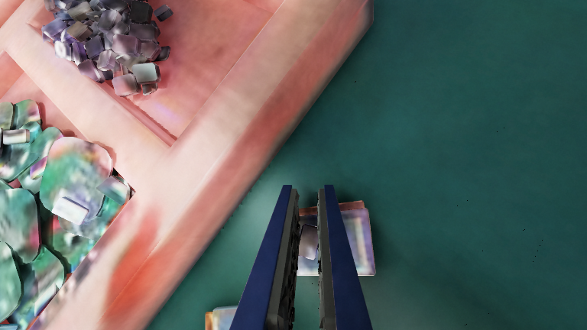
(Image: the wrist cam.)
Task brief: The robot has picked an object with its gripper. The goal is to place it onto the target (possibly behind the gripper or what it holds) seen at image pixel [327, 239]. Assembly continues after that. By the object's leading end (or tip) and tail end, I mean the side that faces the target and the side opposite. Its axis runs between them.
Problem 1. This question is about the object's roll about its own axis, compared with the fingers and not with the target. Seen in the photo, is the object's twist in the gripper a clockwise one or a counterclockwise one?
It's a clockwise twist.

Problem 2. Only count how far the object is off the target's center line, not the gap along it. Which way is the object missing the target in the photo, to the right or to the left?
It's missing it to the left.

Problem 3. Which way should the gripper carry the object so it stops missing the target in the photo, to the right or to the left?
It should carry it to the right.
